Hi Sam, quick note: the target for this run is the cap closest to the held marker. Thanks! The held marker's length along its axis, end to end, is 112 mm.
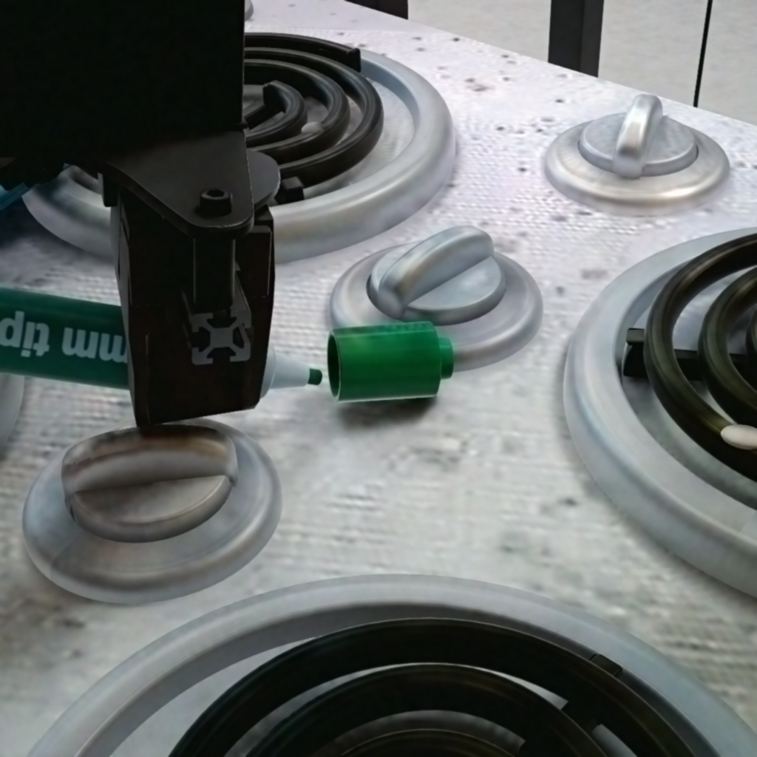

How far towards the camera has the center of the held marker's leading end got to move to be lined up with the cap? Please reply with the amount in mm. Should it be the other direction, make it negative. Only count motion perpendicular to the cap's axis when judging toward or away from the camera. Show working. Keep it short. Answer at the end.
Leading end at (320, 377), cap at (333, 365)
Gap along the axis ≈ 3.2 mm
Pushed straight in, it lands at (334, 376)
Its miss has a component of 0.1 px nearer to the camera
Scale that way ≈ 0.77 px/mm
Offset = 0.1 / 0.77 = 0.1 mm
Final answer: -0.1

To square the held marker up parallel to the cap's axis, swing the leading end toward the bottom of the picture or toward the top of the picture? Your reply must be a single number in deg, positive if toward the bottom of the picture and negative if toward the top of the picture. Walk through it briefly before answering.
Leading end at (320, 377)
50 mm back along its center line: (103, 345)
If it were straight, that would be at (95, 393)
The difference has a component of 47.0 px toward the top of the picture
At about 4.65 px/mm, that's 47.0 / 4.65 = 10.1 mm
Its tail end leans asin(10.1 / 50) = 12° that way, so its leading end points toward the bottom of the picture
Final answer: -12

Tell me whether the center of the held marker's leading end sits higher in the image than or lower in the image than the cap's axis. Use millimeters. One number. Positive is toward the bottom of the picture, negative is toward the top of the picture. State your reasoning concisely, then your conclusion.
Leading end at (320, 377), cap at (333, 365)
Gap along the axis ≈ 3.2 mm
Pushed straight in, it lands at (334, 376)
Its miss has a component of 11.2 px toward the bottom of the picture
Scale that way ≈ 4.39 px/mm
Offset = 11.2 / 4.39 = 2.6 mm
Final answer: 2.6

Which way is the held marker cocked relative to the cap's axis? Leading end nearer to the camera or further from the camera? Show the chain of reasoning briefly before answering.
If it were straight, the held marker would be seen about 81° from end-on
It's seen about 68° from end-on
Its tail end leans 81 - 68 = 13° nearer to the camera, so its leading end points further from the camera
Final answer: further

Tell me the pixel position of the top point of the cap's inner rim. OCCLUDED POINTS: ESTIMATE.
(331, 334)

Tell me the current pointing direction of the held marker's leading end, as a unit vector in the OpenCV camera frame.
[0.90, 0.14, 0.42]

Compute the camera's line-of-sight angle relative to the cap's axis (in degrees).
80

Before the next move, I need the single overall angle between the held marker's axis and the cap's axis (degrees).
18
